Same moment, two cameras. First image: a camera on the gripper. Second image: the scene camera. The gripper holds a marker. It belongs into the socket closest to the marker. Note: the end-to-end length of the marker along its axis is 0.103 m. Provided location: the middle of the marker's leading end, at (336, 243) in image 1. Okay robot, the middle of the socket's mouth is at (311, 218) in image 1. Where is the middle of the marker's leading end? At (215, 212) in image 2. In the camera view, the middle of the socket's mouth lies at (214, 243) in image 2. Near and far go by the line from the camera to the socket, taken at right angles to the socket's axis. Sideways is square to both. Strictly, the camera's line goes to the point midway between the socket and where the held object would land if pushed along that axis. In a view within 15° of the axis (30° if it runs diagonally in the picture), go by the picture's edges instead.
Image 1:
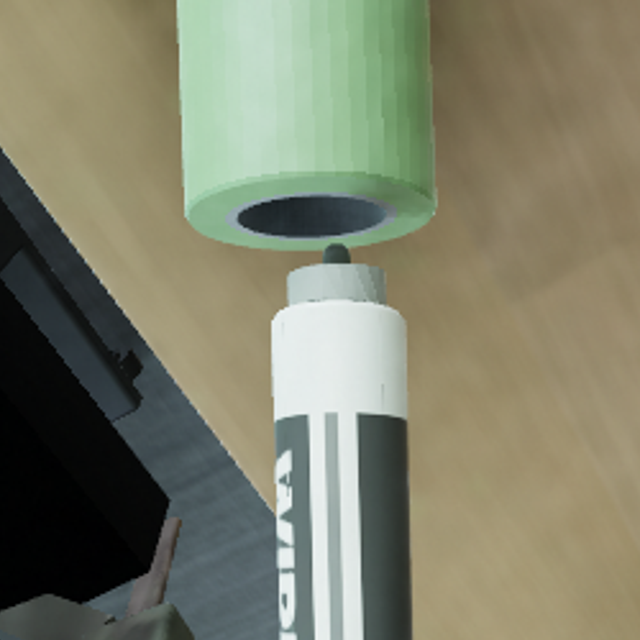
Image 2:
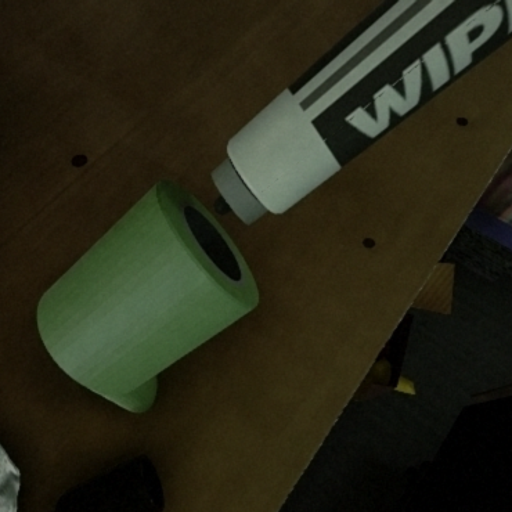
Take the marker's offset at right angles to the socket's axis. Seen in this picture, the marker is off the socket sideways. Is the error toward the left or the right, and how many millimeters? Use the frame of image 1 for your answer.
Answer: Toward the right, 3.2 mm

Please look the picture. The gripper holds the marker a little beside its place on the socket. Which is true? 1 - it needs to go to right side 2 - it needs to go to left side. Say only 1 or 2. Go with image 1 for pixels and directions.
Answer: 2

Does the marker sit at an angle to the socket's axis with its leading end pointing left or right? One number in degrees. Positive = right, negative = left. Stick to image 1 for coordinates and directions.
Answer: 1

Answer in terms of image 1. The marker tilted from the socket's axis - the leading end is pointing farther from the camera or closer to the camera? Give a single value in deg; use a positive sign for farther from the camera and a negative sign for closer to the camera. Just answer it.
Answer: 0

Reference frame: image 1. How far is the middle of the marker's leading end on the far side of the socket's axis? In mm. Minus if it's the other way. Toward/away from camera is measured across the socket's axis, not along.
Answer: -4.0
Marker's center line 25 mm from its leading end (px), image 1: (340, 430)
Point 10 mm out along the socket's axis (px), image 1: (314, 290)
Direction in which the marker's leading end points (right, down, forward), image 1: [-0.02, -1.00, 0.03]
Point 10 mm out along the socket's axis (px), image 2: (249, 214)
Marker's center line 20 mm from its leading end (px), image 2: (295, 144)
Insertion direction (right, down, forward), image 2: [-0.76, 0.52, 0.39]
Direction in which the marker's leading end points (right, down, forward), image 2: [-0.76, 0.50, 0.40]
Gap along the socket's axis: 4.7 mm
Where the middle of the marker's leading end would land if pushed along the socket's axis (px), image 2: (198, 226)
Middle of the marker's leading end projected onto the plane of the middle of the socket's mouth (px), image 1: (334, 208)

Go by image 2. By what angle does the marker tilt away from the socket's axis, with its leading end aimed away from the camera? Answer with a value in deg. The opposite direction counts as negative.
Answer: 1

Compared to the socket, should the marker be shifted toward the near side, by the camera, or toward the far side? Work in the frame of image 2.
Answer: Toward the far side, 1.3 mm.

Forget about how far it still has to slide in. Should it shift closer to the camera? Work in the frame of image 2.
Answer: No
